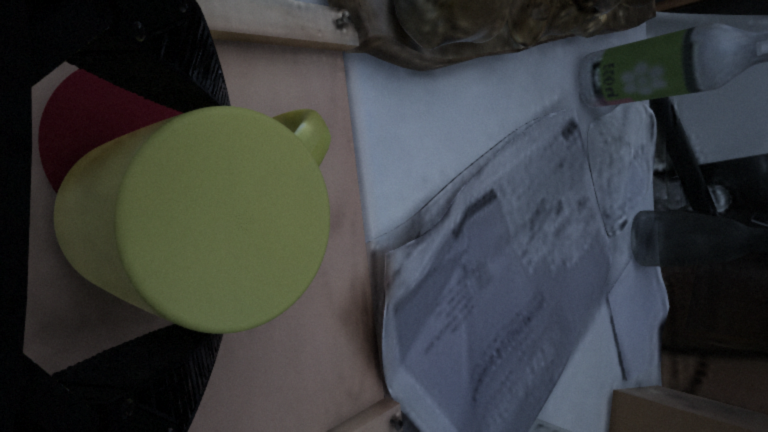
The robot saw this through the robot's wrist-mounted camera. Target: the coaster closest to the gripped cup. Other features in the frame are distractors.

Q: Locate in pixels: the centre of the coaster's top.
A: x=152, y=149

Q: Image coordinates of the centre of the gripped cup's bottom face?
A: x=149, y=216

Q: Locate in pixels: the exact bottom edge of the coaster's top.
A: x=153, y=240

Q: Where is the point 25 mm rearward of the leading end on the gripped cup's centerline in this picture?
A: x=168, y=217

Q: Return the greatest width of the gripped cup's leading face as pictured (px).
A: 172

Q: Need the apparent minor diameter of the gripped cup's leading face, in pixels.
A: 158

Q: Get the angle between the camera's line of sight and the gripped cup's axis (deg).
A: 17.9

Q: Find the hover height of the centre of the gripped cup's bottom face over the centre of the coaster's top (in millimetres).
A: 3.6

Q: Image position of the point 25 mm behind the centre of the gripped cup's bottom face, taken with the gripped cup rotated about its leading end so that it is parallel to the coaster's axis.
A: x=165, y=217

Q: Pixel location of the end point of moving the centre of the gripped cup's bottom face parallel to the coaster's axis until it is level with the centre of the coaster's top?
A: x=147, y=216

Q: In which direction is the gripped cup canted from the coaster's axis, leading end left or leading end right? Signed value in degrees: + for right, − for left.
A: -3.2

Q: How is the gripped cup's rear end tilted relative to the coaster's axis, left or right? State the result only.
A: right

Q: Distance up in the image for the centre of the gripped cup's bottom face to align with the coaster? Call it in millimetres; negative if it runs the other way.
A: 33.7

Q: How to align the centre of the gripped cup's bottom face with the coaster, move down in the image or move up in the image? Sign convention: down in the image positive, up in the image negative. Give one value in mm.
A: -33.7
